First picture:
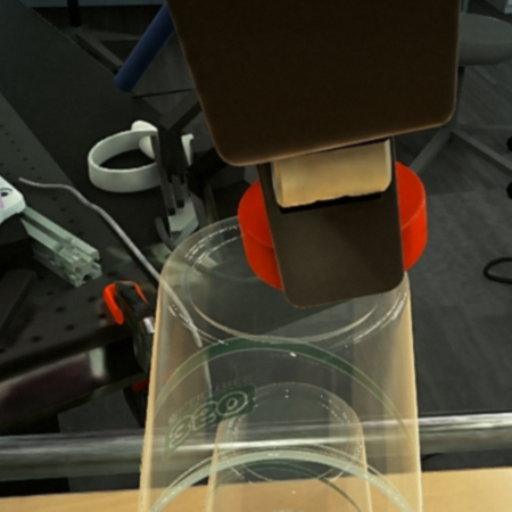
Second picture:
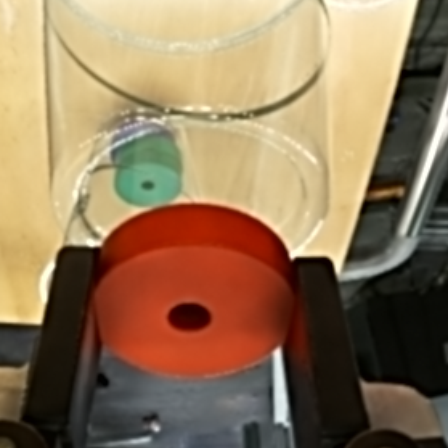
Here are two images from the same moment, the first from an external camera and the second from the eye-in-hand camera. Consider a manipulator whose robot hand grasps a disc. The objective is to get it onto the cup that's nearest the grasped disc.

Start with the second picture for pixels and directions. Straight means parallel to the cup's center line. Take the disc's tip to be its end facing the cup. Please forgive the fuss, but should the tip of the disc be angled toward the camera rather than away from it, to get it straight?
Yes

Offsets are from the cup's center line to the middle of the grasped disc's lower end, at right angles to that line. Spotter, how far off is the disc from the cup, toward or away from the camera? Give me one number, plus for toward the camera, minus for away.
-10 mm

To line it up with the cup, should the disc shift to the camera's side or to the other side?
the camera's side

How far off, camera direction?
10 mm too far from the camera.
